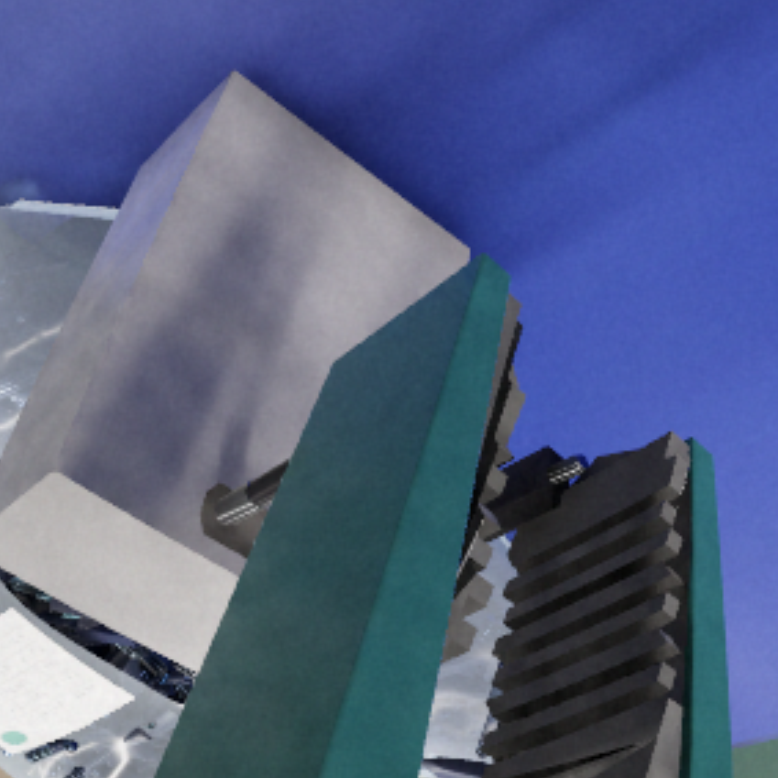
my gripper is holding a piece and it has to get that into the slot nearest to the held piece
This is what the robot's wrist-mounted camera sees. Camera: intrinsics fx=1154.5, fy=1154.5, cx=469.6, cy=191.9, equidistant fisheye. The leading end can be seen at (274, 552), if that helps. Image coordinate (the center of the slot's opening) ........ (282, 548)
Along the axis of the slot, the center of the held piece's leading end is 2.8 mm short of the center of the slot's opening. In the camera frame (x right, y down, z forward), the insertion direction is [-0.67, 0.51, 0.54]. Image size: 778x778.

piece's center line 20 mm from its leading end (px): (363, 505)
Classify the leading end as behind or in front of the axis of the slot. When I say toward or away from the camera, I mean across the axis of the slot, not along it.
in front
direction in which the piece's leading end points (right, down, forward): [-0.68, 0.51, 0.53]
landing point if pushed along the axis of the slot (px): (263, 557)
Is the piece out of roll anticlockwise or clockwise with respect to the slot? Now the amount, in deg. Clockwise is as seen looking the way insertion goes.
clockwise, 6.0 deg
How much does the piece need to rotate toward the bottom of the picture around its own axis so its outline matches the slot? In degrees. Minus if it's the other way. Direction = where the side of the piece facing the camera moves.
6.0
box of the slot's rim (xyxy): [199, 484, 359, 608]
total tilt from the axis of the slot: 0.6 deg
